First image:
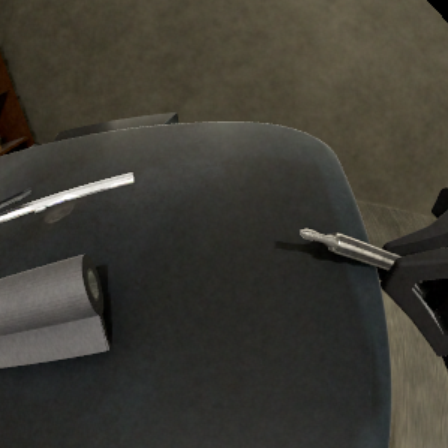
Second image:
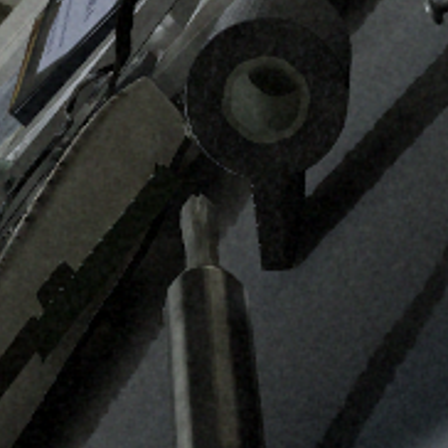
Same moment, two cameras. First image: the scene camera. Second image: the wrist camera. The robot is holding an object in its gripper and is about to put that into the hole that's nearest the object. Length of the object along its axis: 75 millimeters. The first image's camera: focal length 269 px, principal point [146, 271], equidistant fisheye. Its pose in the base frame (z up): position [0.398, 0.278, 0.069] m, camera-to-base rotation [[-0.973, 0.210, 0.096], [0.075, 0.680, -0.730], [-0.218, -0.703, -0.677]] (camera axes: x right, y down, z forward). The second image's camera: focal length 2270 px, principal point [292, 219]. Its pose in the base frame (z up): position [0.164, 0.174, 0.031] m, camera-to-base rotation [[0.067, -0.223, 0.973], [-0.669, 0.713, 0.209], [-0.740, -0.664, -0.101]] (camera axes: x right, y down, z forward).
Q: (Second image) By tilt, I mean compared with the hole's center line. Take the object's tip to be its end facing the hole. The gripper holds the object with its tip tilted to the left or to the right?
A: The tip is tilted to the left.
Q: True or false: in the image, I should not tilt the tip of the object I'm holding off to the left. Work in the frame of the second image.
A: True
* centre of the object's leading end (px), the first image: [299, 231]
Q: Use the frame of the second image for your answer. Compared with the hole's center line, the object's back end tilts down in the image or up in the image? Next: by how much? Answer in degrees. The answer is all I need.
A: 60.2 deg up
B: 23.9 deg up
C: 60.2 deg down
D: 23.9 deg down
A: D
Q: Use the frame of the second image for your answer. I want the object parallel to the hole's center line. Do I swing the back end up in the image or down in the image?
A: up
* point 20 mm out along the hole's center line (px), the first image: [158, 268]
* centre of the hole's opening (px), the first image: [93, 284]
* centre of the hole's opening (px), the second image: [265, 99]
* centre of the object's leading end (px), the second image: [197, 199]
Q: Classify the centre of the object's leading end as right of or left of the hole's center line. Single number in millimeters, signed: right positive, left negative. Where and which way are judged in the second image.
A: -3.1
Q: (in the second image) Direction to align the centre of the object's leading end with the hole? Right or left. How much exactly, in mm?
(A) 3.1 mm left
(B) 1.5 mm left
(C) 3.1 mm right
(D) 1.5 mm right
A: C
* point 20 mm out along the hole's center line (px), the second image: [257, 125]
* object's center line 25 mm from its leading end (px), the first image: [354, 249]
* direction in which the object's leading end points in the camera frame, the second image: [-0.08, -0.57, 0.82]
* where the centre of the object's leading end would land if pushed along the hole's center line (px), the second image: [239, 99]
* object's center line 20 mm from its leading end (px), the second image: [209, 339]
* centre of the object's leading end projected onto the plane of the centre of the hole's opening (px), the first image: [90, 284]
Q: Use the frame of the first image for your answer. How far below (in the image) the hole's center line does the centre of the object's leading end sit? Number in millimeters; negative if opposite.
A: -0.3
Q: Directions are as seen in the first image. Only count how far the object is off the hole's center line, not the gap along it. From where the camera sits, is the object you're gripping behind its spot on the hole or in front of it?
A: In front
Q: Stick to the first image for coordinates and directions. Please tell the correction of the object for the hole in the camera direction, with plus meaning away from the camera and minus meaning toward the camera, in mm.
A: +3.0 mm
